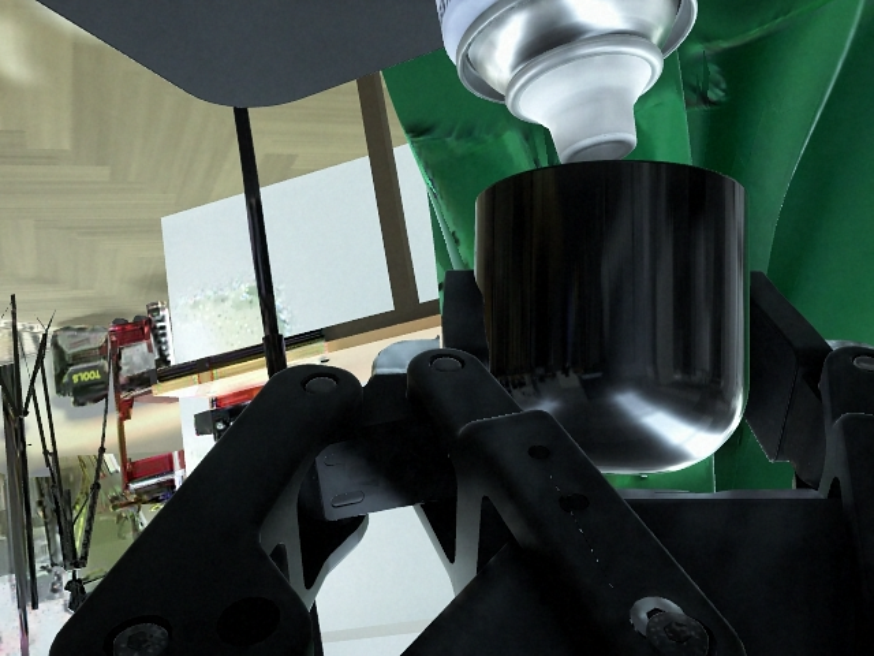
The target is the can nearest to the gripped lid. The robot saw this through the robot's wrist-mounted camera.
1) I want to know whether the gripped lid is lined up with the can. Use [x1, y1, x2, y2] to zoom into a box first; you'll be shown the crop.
[420, 50, 870, 500]
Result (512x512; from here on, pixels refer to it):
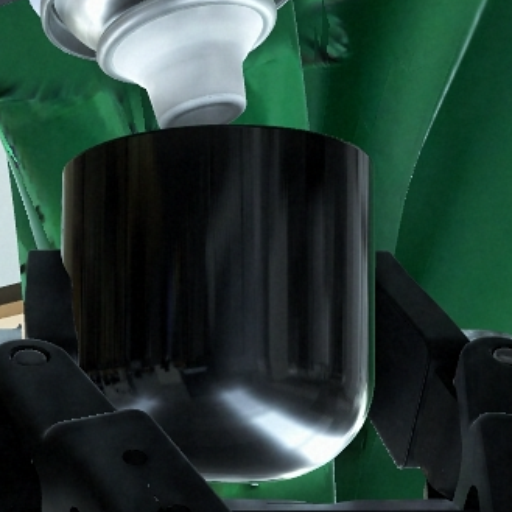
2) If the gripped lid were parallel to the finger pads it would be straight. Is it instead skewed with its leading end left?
No
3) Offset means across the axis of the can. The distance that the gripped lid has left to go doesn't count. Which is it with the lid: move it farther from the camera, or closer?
Move it closer to the camera, 1.6 mm.
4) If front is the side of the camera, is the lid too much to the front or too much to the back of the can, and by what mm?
Too much to the back, 1.6 mm.
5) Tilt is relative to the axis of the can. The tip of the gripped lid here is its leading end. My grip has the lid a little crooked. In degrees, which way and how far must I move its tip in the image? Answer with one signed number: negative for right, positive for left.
12°
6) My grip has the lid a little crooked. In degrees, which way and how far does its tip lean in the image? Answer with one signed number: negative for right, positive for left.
-12°
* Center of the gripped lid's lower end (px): (213, 177)
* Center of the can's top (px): (203, 119)
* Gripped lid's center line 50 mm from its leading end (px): (211, 463)
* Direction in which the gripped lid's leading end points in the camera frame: [0.04, -0.99, 0.15]
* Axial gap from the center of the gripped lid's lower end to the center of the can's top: 10.3 mm
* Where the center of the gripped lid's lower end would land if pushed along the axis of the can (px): (201, 123)
